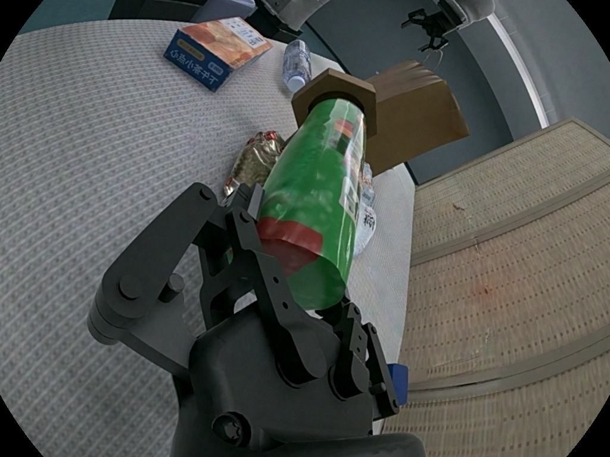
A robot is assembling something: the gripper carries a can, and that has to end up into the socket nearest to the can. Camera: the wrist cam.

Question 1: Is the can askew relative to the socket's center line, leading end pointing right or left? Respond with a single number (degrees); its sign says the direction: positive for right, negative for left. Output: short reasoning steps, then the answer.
Leading end at (336, 125)
50 mm back along its center line: (330, 144)
If it were straight, that would be at (337, 150)
The difference has a component of 7.0 px left
At about 1.02 px/mm, that's 7.0 / 1.02 = 6.9 mm
Its back end leans asin(6.9 / 50) = 8° that way, so its leading end points right
Answer: 8
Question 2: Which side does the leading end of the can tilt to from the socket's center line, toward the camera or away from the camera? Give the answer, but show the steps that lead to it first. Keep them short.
If it were straight, the can would be seen about 30° from end-on
It's seen about 23° from end-on
Its back end leans 30 - 23 = 7° toward the camera, so its leading end points away from the camera
Answer: away
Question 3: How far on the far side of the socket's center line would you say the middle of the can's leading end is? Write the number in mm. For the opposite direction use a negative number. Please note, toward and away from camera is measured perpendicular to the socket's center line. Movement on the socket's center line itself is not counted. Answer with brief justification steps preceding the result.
Leading end at (336, 125), socket at (336, 117)
Gap along the axis ≈ 27.5 mm
Pushed straight in, it lands at (336, 115)
Its miss has a component of 2.3 px toward the camera
Scale that way ≈ 0.69 px/mm
Offset = 2.3 / 0.69 = 3.3 mm
Answer: -3.3
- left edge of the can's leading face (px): (307, 125)
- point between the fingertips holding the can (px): (290, 235)
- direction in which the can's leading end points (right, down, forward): [0.24, -0.71, 0.66]
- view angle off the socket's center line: 28°
